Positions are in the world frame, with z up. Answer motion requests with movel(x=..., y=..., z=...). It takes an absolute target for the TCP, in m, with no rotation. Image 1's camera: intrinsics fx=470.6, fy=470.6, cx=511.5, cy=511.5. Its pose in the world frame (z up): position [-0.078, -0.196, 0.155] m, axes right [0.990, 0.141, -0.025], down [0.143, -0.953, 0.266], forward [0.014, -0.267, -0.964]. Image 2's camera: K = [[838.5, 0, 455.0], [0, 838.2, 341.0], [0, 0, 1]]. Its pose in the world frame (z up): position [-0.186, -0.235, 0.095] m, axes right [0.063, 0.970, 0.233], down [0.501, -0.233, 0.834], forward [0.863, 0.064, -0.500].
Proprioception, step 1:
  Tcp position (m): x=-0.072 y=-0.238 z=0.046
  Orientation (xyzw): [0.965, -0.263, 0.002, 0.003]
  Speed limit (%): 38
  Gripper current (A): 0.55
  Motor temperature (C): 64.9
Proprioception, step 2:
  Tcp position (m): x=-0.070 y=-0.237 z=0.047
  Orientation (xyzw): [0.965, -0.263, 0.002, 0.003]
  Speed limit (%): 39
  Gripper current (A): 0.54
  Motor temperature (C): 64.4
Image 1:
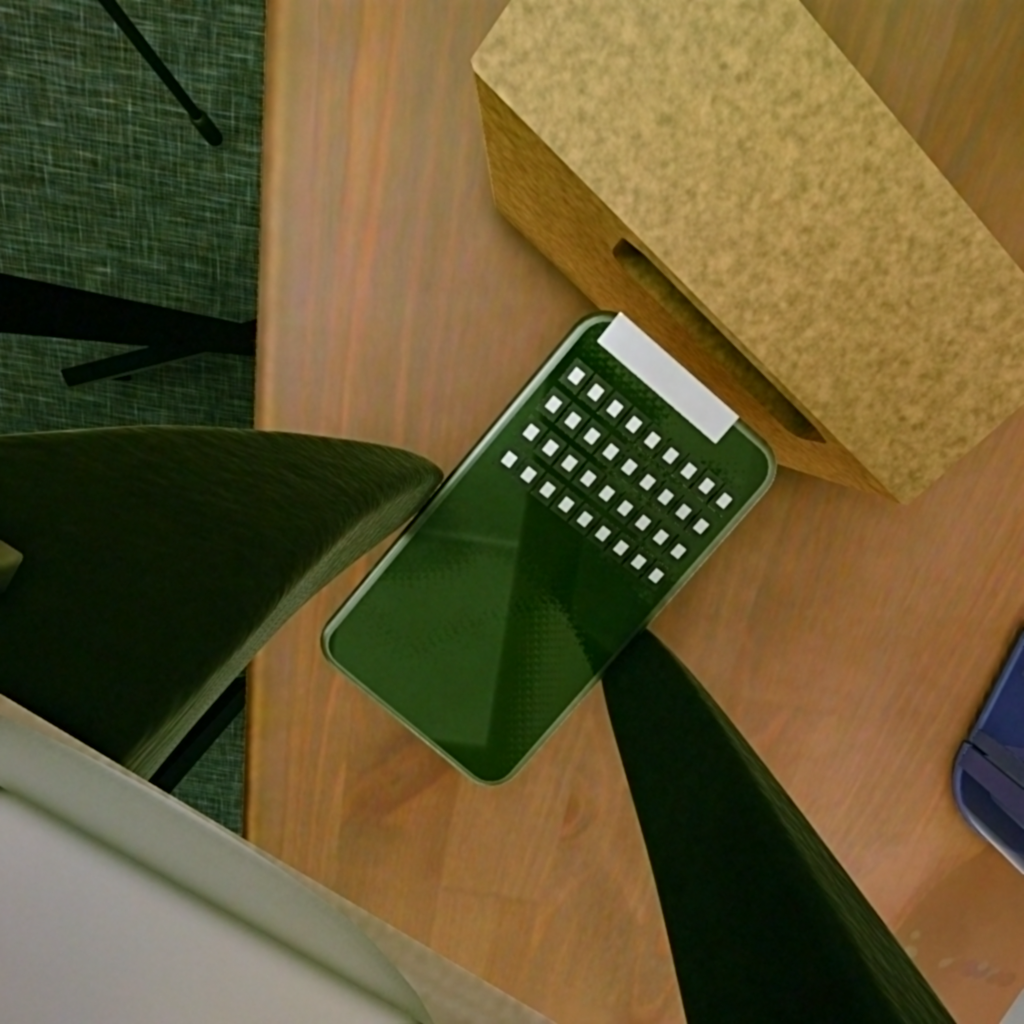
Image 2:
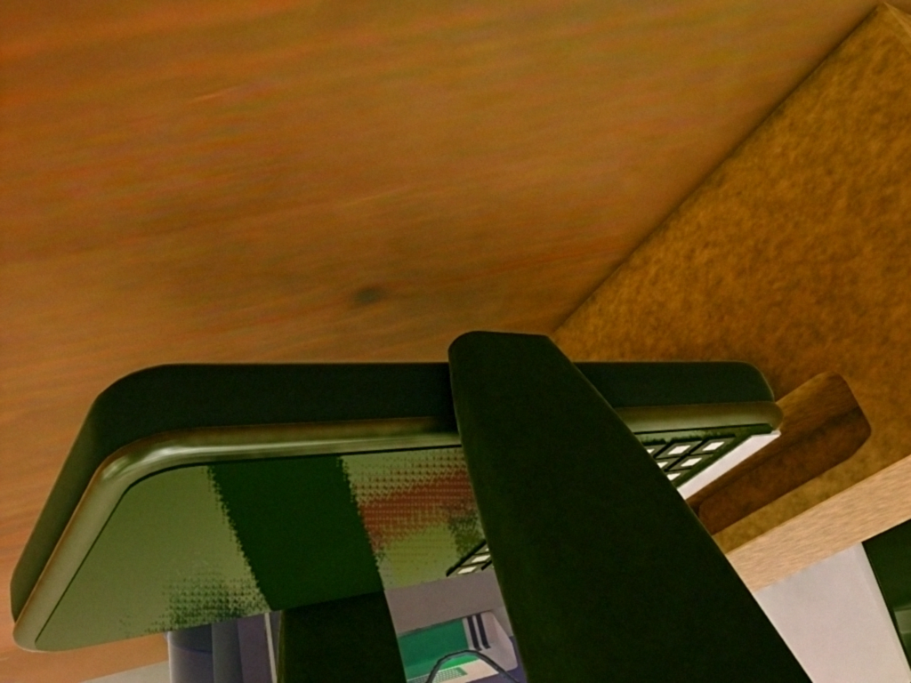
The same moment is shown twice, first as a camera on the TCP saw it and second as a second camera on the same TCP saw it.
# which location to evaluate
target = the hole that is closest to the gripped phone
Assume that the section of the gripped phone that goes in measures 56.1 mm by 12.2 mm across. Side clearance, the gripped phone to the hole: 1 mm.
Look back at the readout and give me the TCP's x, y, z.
x=-0.070 y=-0.237 z=0.047
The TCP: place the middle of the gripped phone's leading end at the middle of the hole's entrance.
movel(x=-0.067, y=-0.230, z=0.051)
